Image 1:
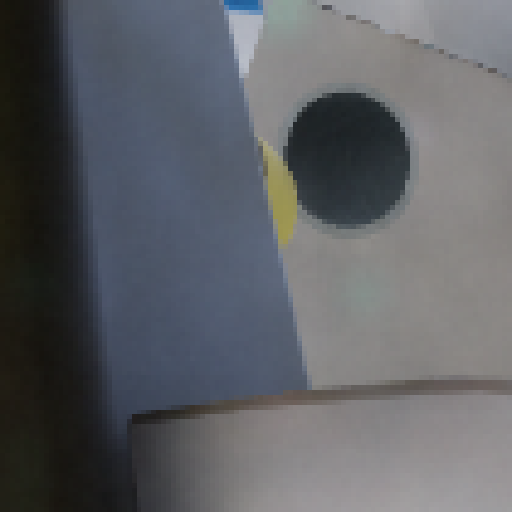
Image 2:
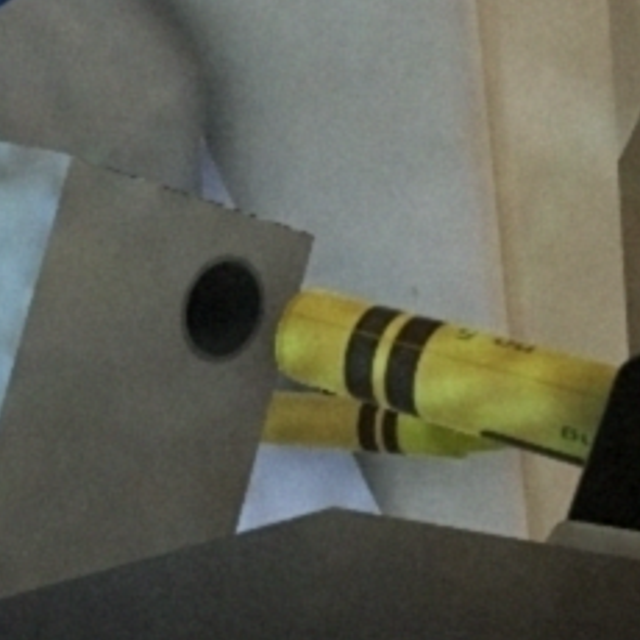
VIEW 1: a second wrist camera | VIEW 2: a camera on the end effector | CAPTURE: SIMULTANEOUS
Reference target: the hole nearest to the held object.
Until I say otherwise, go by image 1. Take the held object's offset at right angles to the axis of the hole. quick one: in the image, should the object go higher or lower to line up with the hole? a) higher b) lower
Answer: a
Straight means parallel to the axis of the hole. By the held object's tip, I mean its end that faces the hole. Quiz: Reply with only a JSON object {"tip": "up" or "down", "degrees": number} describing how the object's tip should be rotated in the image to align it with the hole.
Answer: {"tip": "up", "degrees": 13}
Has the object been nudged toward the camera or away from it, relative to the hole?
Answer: Away from it
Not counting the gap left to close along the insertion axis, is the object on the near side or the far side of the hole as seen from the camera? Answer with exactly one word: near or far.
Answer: far
